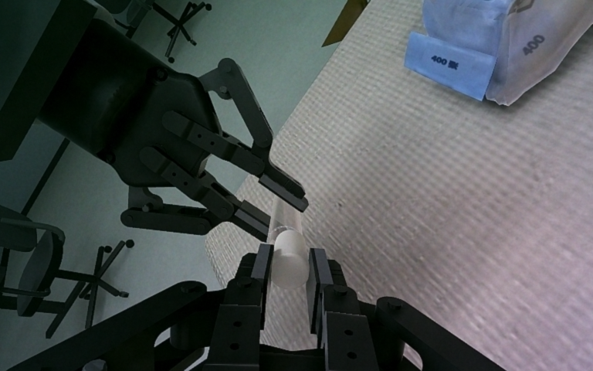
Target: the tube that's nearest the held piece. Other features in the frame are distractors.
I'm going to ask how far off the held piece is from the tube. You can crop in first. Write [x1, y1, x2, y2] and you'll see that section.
[230, 180, 330, 280]
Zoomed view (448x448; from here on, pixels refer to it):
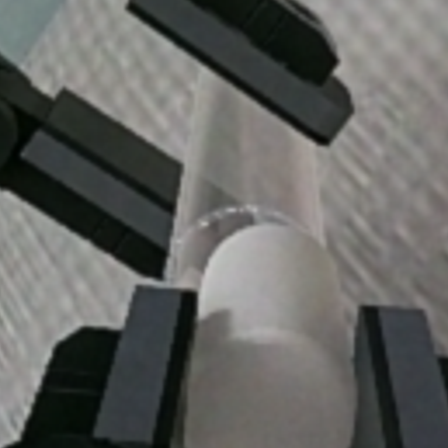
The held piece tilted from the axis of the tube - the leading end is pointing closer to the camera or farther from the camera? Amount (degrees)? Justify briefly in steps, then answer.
If it were straight, the held piece would be seen about 21° from end-on
It's seen about 27° from end-on
Its tail end leans 27 - 21 = 6° farther from the camera, so its leading end points closer to the camera
Answer: closer, 6°
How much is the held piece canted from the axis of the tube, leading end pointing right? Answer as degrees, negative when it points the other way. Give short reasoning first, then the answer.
Leading end at [271, 281]
30 mm back along its center line: [266, 417]
If it were straight, that would be at [272, 385]
The difference has a component of 5.3 px left
At about 9.74 px/mm, that's 5.3 / 9.74 = 0.5 mm
Its tail end leans asin(0.5 / 30) = 1° that way, so its leading end points right
Answer: 1
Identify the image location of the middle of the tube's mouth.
[247, 284]
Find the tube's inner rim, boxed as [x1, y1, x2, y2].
[175, 216, 318, 352]
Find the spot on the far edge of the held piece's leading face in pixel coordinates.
[270, 341]
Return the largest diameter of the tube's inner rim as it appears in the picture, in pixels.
145 px
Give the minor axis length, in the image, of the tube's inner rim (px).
136 px
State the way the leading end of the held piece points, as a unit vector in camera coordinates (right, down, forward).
[0.00, -0.31, 0.95]
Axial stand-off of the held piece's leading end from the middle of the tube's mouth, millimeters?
1.2 mm
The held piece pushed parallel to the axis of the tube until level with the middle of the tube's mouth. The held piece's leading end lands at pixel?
[271, 278]
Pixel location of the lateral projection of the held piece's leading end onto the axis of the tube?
[247, 288]
